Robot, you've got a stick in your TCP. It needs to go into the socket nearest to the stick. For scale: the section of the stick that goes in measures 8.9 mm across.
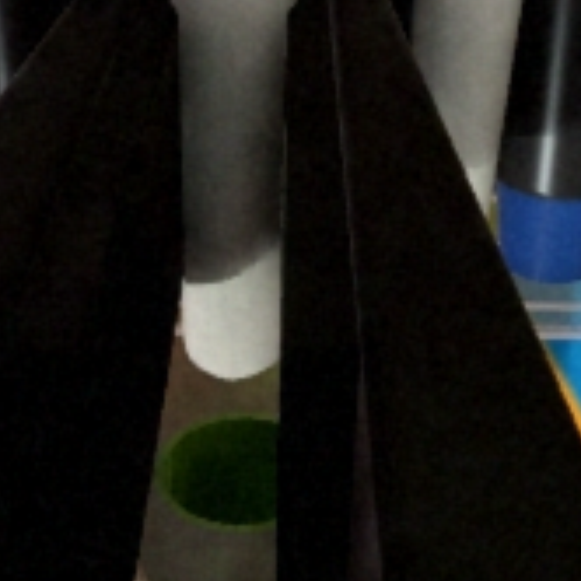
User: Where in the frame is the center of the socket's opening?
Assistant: (242, 467)
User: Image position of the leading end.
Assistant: (235, 352)
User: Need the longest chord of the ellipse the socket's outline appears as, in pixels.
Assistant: 159 px
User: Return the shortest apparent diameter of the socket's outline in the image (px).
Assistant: 106 px
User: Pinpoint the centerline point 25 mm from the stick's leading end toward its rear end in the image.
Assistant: (234, 71)
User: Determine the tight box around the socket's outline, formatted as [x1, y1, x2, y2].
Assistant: [163, 418, 321, 524]
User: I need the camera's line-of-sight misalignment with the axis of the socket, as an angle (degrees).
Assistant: 51.2 degrees
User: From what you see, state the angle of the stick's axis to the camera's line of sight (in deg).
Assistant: 53.5 degrees
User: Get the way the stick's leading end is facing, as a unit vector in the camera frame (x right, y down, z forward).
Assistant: [-0.02, 0.93, 0.37]
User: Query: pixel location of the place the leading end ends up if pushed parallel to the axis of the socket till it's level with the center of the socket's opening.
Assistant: (236, 464)
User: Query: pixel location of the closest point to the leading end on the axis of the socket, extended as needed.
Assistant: (242, 355)
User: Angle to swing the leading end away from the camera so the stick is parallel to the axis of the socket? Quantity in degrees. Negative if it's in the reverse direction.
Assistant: -3.7
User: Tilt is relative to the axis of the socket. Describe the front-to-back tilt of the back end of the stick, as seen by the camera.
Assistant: Leaning toward the camera
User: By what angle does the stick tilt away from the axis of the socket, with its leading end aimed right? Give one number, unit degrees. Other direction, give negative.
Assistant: -0.1
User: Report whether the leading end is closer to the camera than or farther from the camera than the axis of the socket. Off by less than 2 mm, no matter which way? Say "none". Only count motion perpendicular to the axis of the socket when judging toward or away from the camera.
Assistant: none
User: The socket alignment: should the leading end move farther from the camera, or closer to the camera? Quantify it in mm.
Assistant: 0 mm
